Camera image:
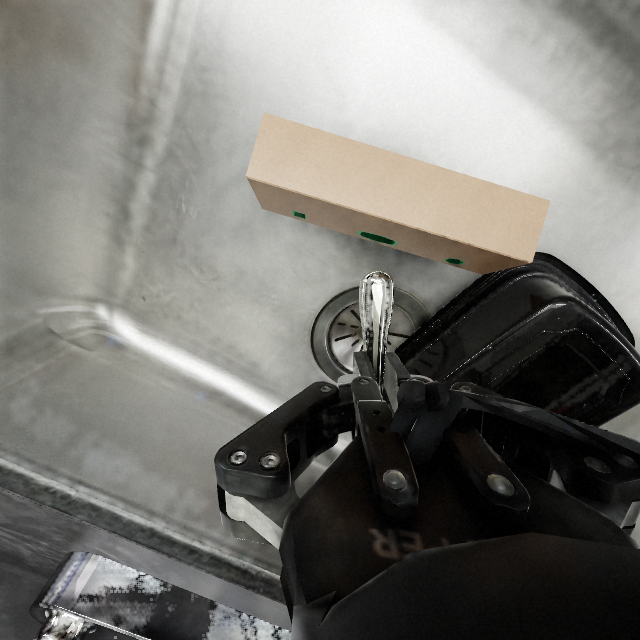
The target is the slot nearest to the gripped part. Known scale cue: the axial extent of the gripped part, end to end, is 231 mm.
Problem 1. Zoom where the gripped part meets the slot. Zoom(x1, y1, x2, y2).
zoom(230, 160, 450, 380)
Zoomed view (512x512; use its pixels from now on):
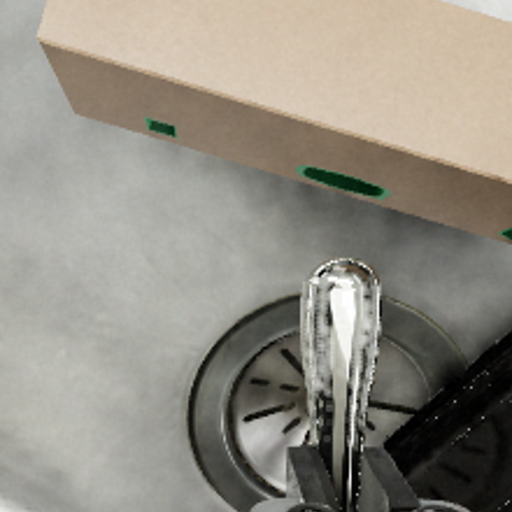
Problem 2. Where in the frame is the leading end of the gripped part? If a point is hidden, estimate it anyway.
x=342, y=255
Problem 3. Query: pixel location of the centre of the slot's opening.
x=343, y=182
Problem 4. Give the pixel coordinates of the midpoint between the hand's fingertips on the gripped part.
x=334, y=480
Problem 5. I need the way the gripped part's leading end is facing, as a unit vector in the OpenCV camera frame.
[0.01, -0.99, -0.11]
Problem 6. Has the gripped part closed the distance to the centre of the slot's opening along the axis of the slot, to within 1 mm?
no
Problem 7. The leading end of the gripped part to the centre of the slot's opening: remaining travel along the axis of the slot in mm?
20.0 mm
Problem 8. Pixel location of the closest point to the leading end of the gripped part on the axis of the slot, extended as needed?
x=322, y=254
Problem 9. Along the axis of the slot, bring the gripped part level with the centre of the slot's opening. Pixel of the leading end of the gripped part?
x=364, y=181
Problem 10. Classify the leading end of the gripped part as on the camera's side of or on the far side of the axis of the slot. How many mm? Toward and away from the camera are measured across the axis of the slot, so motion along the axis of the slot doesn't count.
4.7 mm to the camera's side
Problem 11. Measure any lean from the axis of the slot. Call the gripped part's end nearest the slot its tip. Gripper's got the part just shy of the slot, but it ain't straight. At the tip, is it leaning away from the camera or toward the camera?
Toward
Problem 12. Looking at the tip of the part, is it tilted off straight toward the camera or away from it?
Toward
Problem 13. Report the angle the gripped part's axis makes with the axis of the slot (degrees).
16.9
